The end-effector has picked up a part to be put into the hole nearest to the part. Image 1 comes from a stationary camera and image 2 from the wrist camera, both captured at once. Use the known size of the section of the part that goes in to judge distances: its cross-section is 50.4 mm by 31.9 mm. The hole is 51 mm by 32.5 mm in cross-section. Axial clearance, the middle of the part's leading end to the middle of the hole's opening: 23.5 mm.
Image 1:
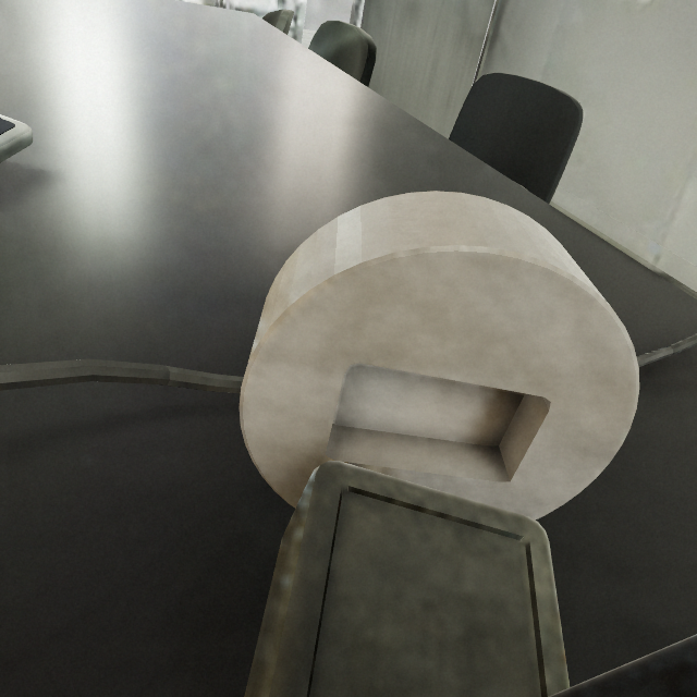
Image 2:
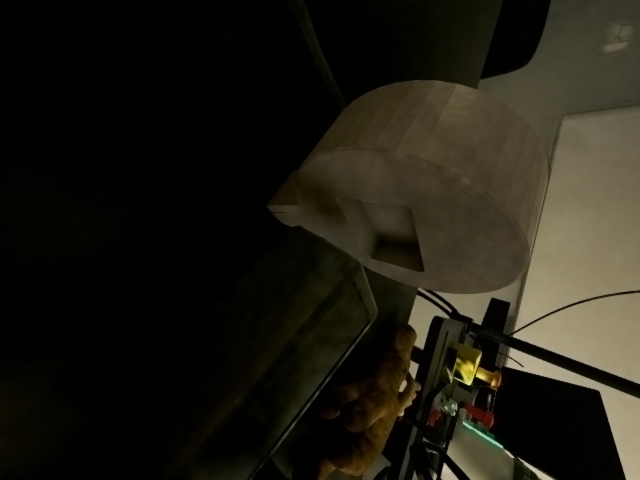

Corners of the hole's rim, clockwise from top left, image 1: [347, 361], [557, 395], [508, 485], [324, 458]
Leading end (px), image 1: [410, 518]
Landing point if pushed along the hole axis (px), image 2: [368, 227]
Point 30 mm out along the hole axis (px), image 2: [355, 296]
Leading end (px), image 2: [344, 271]
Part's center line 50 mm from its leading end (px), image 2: [257, 374]
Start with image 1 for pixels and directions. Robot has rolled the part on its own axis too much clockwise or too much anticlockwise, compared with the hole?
clockwise
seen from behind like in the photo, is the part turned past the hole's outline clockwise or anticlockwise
clockwise
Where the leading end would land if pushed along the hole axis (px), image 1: [402, 441]
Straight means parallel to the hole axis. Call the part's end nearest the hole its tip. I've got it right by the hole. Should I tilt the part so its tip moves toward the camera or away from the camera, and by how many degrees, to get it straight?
Tip away from the camera, 7.6°
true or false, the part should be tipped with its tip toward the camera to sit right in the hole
false
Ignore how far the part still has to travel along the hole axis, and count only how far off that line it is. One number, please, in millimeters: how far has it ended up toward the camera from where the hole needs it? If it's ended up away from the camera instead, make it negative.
-3.0 mm
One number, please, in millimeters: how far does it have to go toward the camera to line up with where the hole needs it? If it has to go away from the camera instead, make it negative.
+3.0 mm
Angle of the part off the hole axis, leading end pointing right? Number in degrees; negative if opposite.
8.2
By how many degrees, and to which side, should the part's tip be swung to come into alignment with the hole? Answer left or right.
8.2 degrees, left
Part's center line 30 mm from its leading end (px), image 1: [403, 672]
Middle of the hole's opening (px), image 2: [384, 238]
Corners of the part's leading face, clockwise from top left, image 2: [299, 222], [362, 257], [382, 312], [334, 279]
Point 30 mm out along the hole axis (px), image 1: [453, 530]
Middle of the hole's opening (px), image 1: [435, 428]
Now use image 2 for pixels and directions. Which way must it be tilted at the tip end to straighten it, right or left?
left
